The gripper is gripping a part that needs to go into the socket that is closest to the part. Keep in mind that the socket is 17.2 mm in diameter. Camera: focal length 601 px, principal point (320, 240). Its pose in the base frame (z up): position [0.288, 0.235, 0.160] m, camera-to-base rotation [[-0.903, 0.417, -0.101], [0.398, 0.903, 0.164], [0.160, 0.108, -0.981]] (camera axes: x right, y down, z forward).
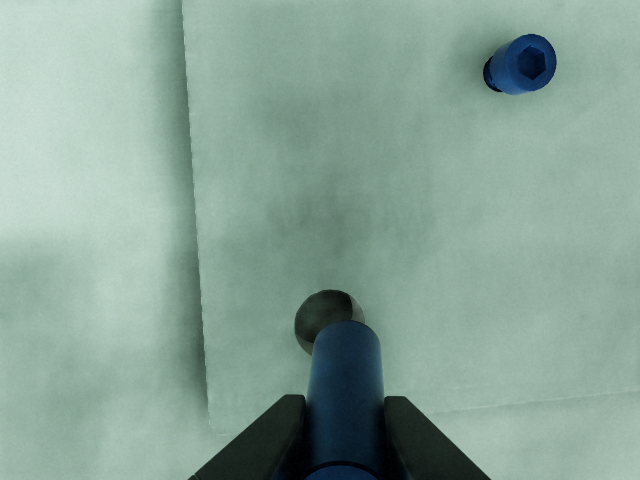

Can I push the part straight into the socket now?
Not yet. Swing the part's rear end 12° right and 13° up in the image, pivoting on its leading end. Move the part 3 mm left and 5 mm up in the image. Then push it straight in.
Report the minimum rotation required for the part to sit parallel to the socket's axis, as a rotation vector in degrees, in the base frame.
[7, -17, 0]
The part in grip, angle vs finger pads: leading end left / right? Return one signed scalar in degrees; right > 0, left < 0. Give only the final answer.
0
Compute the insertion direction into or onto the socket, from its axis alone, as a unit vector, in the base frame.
[0.00, 0.00, -1.00]
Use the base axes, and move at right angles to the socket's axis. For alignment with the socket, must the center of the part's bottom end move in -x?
No
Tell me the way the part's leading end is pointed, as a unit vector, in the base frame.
[-0.28, -0.12, -0.95]
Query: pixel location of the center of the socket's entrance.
(329, 324)
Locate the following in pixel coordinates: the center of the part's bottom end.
(347, 349)
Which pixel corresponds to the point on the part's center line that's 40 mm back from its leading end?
(343, 464)
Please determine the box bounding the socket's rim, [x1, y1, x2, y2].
[294, 289, 364, 359]
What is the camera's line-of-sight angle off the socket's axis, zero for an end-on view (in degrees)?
17°
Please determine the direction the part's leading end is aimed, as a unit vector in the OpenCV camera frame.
[0.06, -0.33, 0.94]
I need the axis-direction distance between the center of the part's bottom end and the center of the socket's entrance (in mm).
5 mm
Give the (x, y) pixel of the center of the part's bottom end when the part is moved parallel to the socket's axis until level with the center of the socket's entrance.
(342, 343)
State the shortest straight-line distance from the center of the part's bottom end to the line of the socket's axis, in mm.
6 mm
